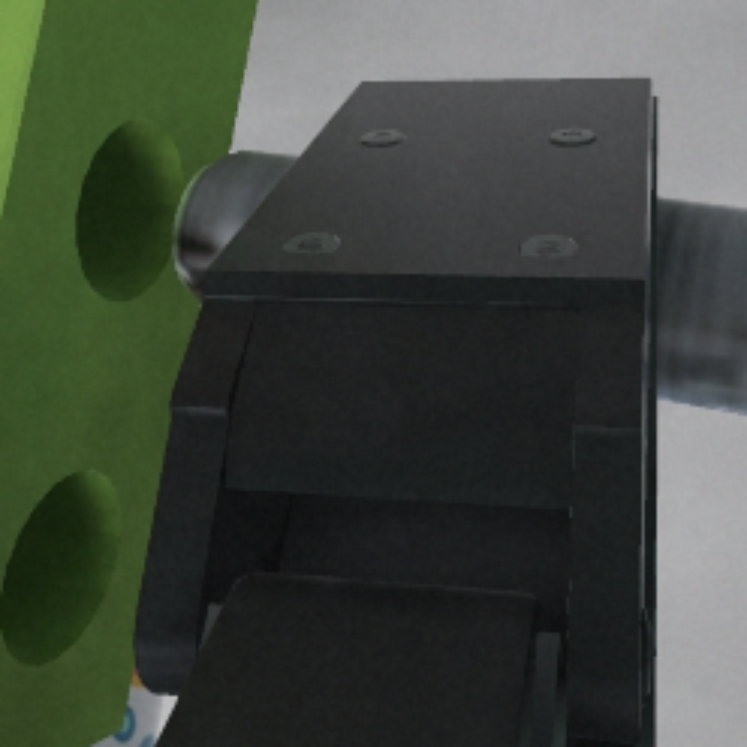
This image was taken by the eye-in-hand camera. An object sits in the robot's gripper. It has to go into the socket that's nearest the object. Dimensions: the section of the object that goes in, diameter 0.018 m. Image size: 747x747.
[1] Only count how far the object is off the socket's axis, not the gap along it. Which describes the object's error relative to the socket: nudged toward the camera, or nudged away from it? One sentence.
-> It's nudged away from the camera.

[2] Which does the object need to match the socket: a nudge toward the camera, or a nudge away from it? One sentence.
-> It needs a nudge toward the camera.

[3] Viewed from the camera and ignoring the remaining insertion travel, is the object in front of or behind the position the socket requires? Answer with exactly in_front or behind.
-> behind

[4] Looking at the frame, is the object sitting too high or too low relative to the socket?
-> Too low

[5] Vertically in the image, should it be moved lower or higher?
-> Higher
